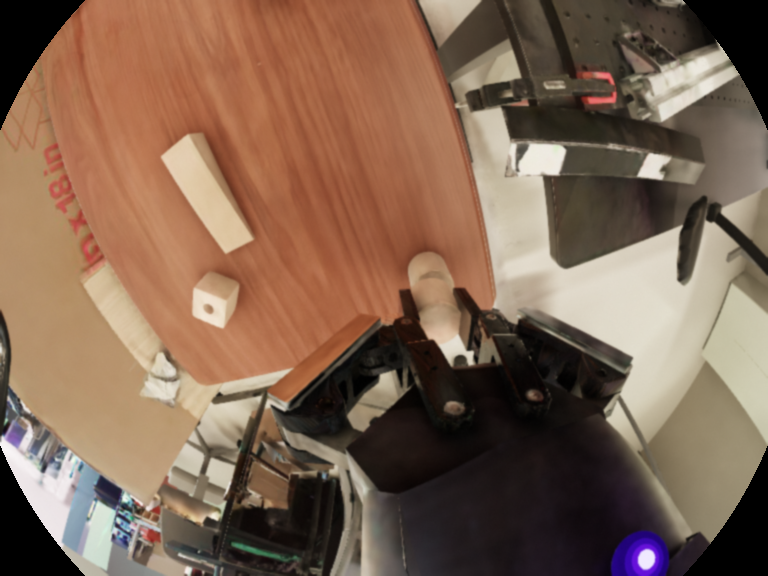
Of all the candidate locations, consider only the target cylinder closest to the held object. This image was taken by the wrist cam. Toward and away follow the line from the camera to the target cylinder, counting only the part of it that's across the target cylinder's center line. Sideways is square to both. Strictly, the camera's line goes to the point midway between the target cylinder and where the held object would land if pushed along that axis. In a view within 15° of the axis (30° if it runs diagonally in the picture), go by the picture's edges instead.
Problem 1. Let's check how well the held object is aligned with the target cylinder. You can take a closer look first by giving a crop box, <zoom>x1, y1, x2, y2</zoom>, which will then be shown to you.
<zoom>380, 250, 480, 350</zoom>
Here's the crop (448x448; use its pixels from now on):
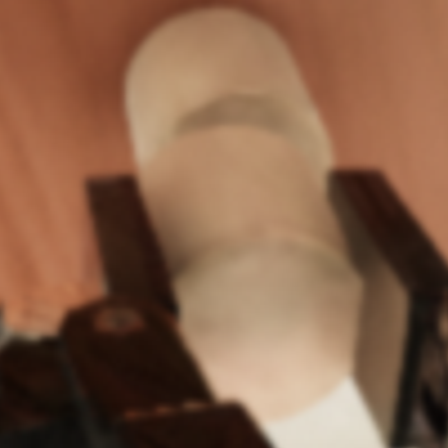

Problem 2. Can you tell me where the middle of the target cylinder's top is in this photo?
(240, 178)

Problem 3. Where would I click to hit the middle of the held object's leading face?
(221, 215)

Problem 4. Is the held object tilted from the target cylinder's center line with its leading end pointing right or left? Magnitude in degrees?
left, 1°

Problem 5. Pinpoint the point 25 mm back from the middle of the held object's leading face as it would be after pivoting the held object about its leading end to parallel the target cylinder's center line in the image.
(255, 323)

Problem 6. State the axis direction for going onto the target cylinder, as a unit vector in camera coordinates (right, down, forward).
[-0.03, -0.51, 0.86]

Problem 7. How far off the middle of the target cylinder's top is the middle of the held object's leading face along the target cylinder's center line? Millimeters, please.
10 mm

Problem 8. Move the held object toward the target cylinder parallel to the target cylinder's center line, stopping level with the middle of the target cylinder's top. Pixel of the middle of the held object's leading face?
(210, 178)

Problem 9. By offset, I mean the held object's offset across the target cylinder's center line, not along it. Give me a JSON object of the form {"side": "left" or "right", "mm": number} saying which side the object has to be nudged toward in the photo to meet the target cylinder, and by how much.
{"side": "right", "mm": 4}

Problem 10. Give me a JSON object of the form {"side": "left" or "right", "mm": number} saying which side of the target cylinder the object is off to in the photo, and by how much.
{"side": "left", "mm": 4}

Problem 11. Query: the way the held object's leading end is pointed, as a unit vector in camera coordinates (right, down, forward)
[-0.04, -0.48, 0.87]

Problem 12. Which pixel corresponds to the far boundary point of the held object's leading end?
(248, 293)
